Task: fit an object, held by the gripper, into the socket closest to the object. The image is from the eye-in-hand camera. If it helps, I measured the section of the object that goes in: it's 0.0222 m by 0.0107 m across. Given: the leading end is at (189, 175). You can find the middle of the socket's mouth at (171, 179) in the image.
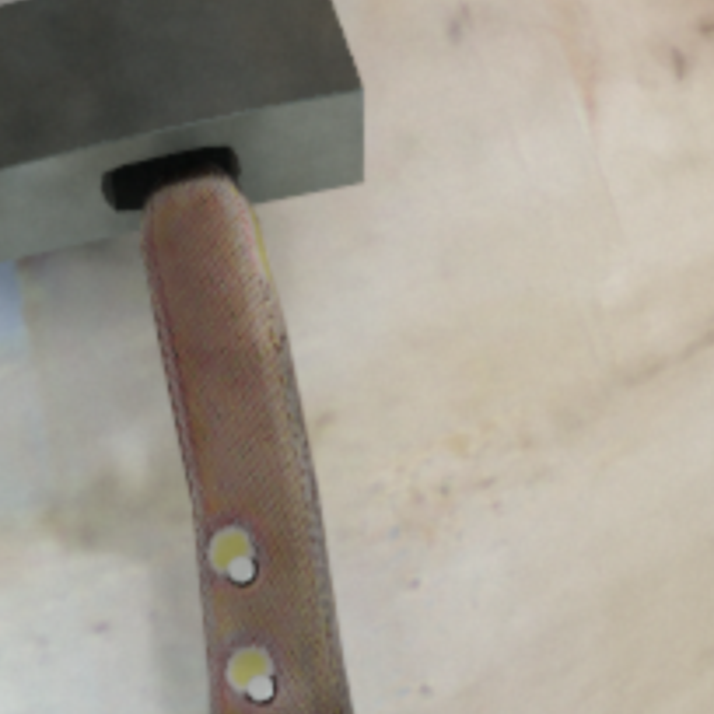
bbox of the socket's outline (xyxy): [100, 145, 240, 211]
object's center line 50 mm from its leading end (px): (237, 443)
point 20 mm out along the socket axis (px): (188, 267)
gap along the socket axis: 0.0019 m
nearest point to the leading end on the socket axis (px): (172, 187)
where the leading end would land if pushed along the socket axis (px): (187, 167)
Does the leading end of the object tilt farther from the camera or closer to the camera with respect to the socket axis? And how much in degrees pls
closer, 14 degrees
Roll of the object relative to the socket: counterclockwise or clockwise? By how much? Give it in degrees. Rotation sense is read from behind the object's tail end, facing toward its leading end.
counterclockwise, 12 degrees
